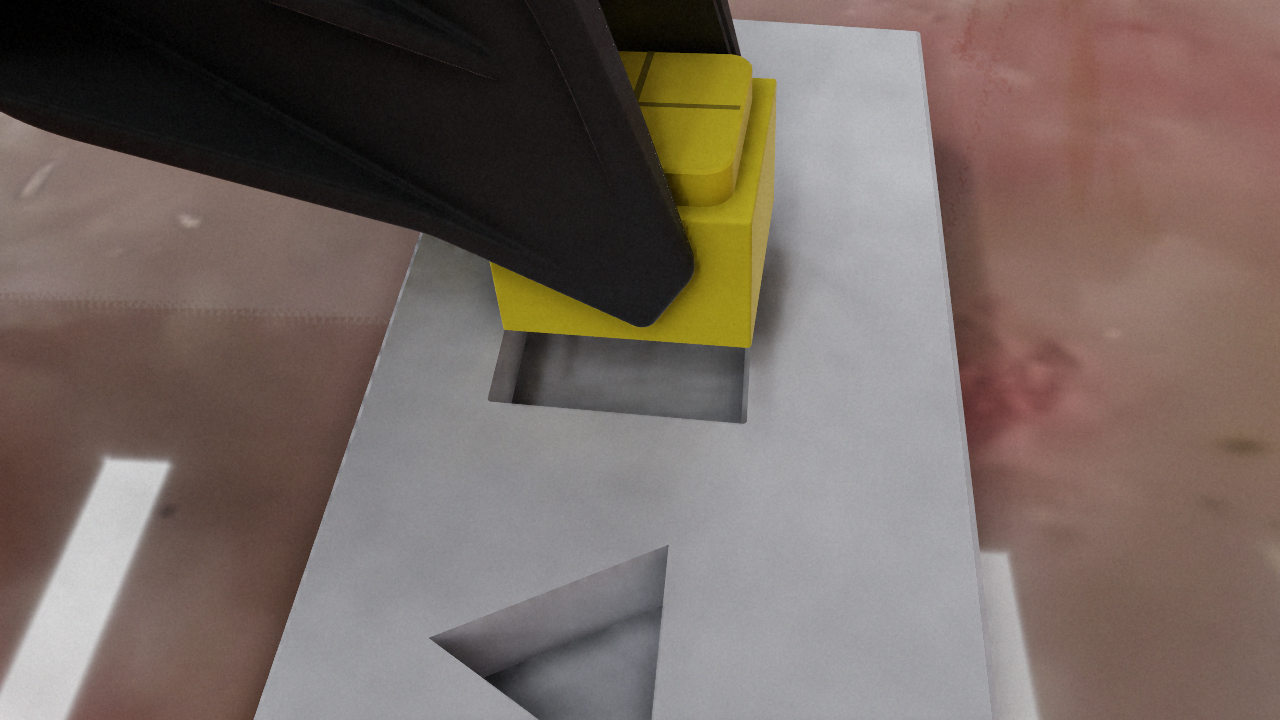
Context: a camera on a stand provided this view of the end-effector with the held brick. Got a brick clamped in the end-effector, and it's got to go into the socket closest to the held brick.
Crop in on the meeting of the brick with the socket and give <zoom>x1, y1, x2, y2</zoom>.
<zoom>410, 50, 910, 550</zoom>
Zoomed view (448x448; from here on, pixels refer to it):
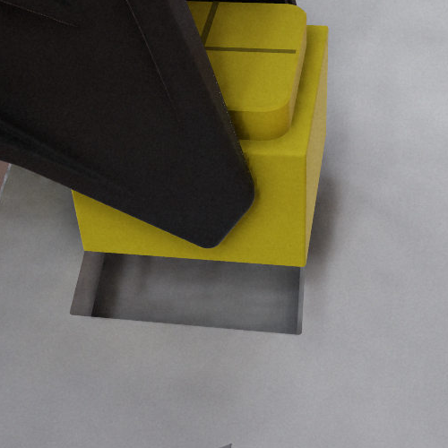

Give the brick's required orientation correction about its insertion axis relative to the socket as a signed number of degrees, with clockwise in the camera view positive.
-4°

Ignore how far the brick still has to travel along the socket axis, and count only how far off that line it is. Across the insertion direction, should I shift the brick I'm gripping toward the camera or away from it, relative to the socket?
I should shift it toward the camera.

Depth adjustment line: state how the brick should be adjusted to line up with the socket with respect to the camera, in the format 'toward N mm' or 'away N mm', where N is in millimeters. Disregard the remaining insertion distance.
toward 4.5 mm

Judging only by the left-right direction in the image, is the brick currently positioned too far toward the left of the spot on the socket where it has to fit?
No

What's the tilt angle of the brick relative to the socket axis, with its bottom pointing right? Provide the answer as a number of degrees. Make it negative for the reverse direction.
4

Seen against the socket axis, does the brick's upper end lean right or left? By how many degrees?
4° left

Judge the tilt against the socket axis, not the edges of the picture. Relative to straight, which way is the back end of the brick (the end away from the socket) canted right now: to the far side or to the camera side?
Far side

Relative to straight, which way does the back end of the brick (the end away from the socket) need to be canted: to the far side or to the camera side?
Camera side

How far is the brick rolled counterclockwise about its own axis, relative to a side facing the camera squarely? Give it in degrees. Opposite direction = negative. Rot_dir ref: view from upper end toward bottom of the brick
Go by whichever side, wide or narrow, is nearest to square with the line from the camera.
-13

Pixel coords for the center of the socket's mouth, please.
(197, 239)

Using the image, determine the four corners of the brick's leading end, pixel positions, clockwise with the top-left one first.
(133, 122), (326, 132), (305, 268), (82, 251)

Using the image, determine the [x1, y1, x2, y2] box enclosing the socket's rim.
[68, 157, 309, 335]

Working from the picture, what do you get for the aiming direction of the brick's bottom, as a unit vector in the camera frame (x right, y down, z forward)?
[0.07, 0.72, 0.69]

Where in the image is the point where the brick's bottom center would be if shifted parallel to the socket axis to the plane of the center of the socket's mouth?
(211, 218)
